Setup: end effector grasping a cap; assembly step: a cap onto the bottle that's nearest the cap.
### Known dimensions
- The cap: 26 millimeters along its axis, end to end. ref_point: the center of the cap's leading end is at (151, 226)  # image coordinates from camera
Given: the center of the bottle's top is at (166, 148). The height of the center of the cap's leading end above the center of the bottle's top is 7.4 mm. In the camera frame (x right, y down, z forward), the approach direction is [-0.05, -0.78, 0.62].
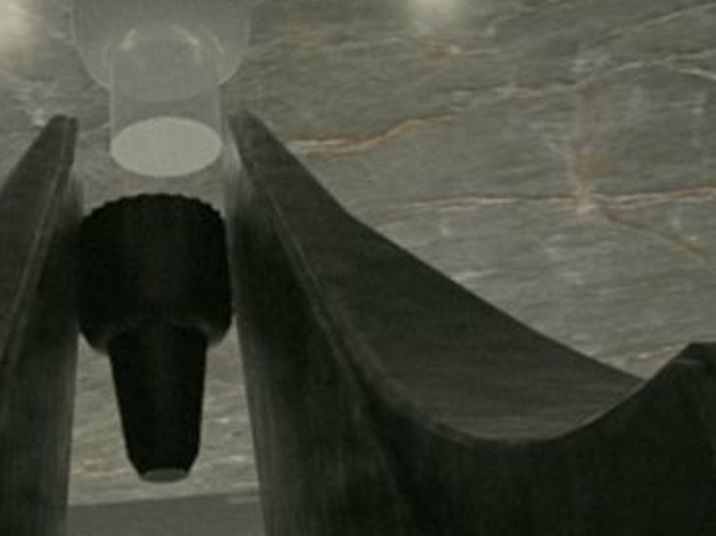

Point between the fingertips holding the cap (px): (146, 94)
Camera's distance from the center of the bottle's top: 14.7 cm
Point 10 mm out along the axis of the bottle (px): (169, 233)
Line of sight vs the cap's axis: 64°
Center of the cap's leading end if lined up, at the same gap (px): (168, 209)
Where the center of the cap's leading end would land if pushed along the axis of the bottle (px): (149, 165)
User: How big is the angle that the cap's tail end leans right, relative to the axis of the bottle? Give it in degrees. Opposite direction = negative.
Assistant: +1
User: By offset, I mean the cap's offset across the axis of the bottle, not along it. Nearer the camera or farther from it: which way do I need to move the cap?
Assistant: Nearer the camera.
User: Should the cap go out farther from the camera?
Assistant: No
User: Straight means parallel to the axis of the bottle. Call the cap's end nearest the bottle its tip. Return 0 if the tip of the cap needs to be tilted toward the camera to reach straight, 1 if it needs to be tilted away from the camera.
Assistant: 1
